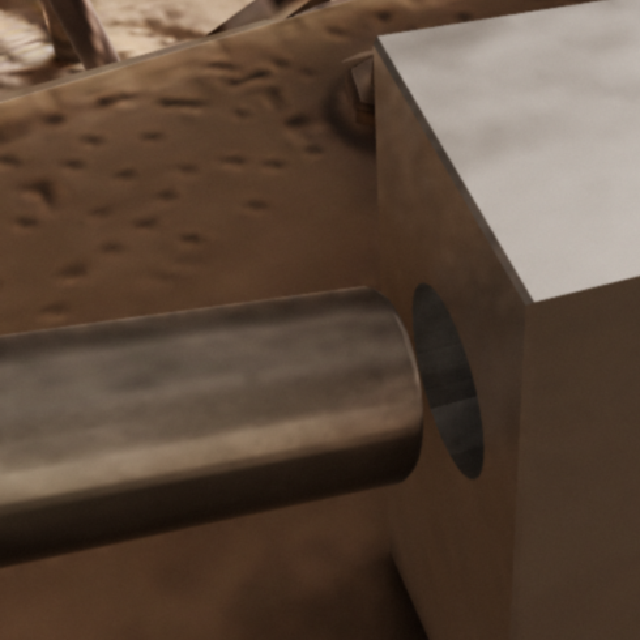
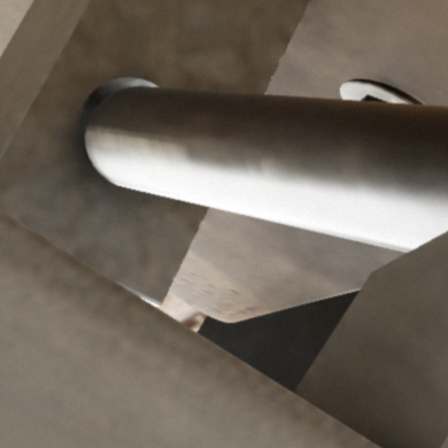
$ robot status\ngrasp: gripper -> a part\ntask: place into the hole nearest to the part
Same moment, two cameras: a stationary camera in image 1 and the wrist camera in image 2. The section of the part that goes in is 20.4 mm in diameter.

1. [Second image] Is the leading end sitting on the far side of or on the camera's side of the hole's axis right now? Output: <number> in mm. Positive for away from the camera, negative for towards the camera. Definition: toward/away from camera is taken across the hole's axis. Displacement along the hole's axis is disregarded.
-2
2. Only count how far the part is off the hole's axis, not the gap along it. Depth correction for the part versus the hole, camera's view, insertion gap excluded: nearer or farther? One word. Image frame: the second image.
farther
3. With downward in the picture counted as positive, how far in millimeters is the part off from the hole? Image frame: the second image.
+2 mm
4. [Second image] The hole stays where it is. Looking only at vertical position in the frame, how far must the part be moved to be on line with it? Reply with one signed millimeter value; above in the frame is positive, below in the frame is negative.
+2 mm
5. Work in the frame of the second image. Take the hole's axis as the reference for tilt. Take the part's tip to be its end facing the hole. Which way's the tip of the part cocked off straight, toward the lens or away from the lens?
Away
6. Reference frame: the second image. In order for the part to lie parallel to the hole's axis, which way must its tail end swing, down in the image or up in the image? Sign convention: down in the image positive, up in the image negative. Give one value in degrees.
-6.0
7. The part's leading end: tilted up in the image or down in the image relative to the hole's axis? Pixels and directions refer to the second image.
Up
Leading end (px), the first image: (385, 384)
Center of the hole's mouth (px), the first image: (446, 381)
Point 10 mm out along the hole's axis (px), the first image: (350, 407)
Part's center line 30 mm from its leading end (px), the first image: (60, 440)
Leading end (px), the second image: (138, 137)
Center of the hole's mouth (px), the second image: (131, 129)
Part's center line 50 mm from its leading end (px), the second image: (237, 151)
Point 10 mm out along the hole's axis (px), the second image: (154, 125)
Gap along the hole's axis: 7 mm
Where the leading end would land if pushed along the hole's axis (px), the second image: (123, 139)
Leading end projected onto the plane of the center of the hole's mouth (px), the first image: (448, 367)
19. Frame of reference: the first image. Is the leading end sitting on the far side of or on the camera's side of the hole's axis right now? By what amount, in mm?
Camera's side, 2 mm
